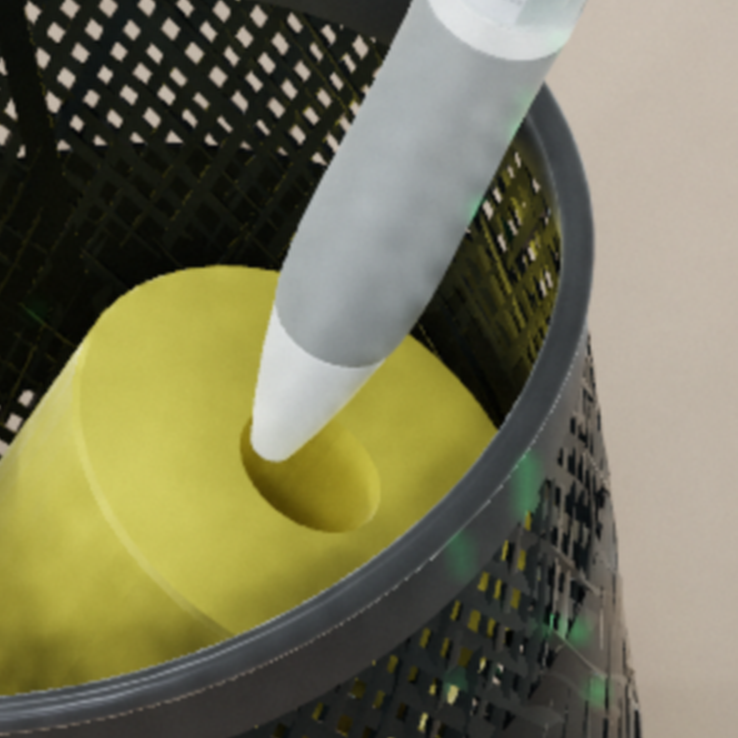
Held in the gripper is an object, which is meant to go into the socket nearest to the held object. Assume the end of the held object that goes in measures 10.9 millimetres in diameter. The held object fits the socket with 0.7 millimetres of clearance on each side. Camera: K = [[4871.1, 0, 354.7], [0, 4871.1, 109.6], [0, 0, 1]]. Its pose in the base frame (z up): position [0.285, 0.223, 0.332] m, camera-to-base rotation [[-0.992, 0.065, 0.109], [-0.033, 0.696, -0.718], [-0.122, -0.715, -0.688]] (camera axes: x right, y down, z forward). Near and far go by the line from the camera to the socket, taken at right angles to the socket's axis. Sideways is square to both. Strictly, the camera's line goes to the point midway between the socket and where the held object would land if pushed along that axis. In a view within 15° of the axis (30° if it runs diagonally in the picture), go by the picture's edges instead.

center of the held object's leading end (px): (271, 445)
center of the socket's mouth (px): (310, 468)
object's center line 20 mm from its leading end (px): (355, 279)
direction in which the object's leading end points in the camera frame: [-0.32, 0.64, 0.70]
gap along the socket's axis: 7.4 mm
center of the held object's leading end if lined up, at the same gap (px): (354, 411)
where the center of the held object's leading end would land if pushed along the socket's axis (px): (227, 502)
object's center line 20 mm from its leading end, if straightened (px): (394, 283)
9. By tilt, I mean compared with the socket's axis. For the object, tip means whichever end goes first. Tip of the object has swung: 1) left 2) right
2
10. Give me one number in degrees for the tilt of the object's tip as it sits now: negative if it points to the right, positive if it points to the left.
-7°
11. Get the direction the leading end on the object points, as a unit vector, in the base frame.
[0.43, -0.04, -0.90]
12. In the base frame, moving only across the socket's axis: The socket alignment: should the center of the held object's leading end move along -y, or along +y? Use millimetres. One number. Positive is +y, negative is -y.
-6.4
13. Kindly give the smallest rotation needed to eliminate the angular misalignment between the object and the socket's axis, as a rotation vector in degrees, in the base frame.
[2, -9, 1]
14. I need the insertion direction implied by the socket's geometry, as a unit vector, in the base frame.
[0.56, 0.00, -0.83]
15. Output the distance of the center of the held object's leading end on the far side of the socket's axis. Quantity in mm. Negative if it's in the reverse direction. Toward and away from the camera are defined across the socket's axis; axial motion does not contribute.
-8.7
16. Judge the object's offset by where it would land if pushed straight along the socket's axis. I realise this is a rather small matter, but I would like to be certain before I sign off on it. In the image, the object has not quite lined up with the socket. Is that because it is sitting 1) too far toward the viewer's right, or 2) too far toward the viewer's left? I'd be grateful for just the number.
2
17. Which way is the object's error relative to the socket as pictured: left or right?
Left
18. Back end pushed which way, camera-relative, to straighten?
Away from the camera.
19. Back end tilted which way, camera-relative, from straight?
Toward the camera.
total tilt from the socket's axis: 9°
